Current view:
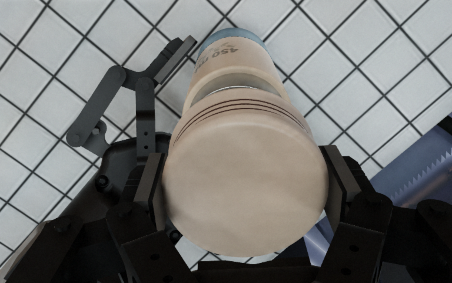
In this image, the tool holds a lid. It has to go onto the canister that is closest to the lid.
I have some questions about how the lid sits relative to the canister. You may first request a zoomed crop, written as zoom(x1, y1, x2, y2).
zoom(130, 0, 370, 240)
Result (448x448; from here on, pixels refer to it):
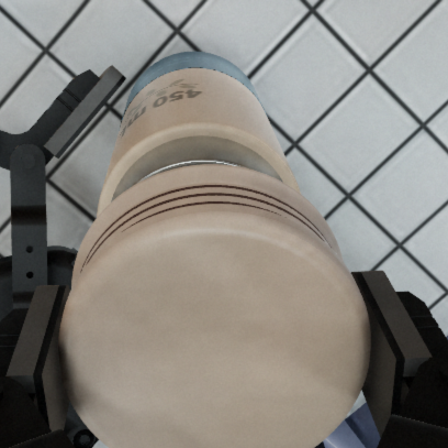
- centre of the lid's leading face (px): x=208, y=292
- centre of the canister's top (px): x=202, y=258
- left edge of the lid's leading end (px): x=73, y=303
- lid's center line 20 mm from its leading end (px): x=212, y=337
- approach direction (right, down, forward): [0.00, -0.40, 0.92]
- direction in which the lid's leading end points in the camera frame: [-0.02, -0.45, 0.89]
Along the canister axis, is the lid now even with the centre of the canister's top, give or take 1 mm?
no
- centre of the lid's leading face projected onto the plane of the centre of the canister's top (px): x=204, y=242
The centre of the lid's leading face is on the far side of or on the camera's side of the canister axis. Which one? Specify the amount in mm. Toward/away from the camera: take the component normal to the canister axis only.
4.5 mm to the camera's side
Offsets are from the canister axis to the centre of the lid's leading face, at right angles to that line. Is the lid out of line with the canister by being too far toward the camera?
Yes
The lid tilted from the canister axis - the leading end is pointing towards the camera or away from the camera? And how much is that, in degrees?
3° towards
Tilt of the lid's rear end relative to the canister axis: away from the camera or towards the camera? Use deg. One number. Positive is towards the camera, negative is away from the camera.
-3
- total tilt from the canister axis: 3°
